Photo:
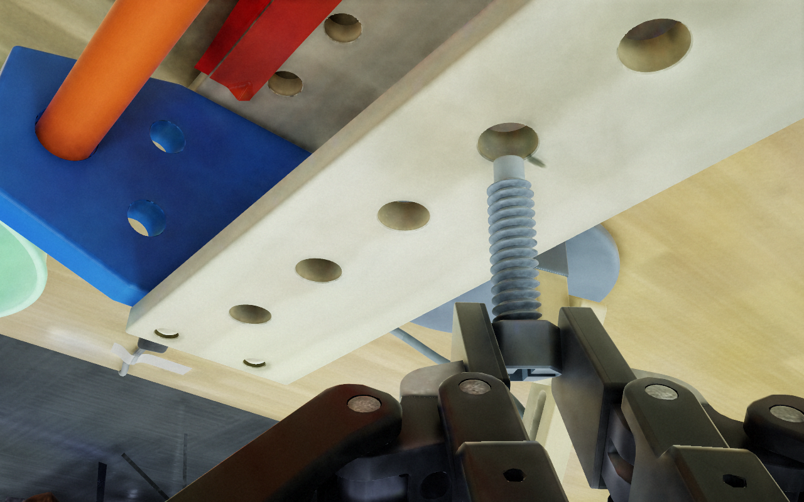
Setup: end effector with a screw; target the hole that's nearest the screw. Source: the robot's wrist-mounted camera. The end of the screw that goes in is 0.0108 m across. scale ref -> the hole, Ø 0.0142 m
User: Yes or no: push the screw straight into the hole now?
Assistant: No. Tilt the screw's tail end 14° towards the camera, pivoting on its leading end. Shift the screw 0.18 cm towards the camera. Then slide it straight in.
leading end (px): (508, 160)
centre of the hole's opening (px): (508, 143)
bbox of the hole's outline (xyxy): [478, 123, 538, 163]
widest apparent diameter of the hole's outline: 61 px
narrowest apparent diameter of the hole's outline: 39 px
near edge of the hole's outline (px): (506, 123)
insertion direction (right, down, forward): [0.03, -0.84, 0.54]
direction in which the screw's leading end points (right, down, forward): [-0.01, -0.95, 0.32]
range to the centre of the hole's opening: 18.7 cm
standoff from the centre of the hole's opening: 0.37 cm
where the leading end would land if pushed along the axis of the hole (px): (507, 148)
